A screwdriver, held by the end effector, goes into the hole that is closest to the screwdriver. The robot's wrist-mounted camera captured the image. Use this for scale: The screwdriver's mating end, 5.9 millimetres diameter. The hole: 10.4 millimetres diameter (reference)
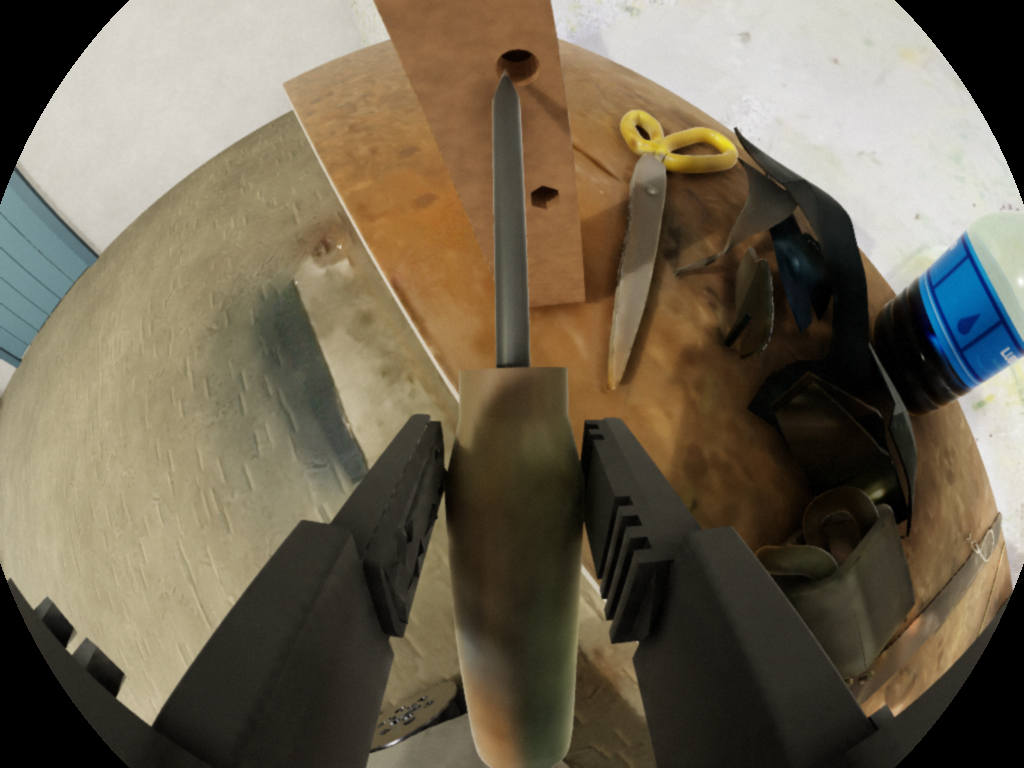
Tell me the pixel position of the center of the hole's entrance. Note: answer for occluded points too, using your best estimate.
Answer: (517, 68)
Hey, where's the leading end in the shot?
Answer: (505, 67)
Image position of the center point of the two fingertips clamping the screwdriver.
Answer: (516, 455)
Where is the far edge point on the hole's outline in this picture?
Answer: (518, 86)
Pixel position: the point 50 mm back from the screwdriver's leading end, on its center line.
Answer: (511, 252)
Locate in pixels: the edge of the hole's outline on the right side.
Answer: (540, 68)
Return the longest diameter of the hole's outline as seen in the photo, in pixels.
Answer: 44 px
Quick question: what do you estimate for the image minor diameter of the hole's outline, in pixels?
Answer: 37 px
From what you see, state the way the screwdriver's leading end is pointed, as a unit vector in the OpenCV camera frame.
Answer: [-0.03, -1.00, 0.00]
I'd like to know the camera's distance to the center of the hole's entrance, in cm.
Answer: 9.9 cm
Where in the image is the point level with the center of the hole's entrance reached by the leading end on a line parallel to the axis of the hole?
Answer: (505, 66)
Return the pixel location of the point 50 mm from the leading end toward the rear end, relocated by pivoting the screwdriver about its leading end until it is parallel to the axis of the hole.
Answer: (505, 186)
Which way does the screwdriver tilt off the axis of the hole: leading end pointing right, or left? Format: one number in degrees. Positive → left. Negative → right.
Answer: 0
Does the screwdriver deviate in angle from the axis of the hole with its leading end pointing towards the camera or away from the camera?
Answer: Towards
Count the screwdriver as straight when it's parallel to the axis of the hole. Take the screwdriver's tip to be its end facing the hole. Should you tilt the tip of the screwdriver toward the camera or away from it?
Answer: away
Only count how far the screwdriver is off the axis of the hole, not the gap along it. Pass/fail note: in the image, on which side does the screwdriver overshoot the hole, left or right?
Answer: Left
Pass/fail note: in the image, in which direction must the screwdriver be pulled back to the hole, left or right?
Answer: Right
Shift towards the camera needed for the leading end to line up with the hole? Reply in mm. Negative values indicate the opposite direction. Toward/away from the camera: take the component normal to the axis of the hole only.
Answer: 0
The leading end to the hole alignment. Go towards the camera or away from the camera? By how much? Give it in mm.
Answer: 0 mm
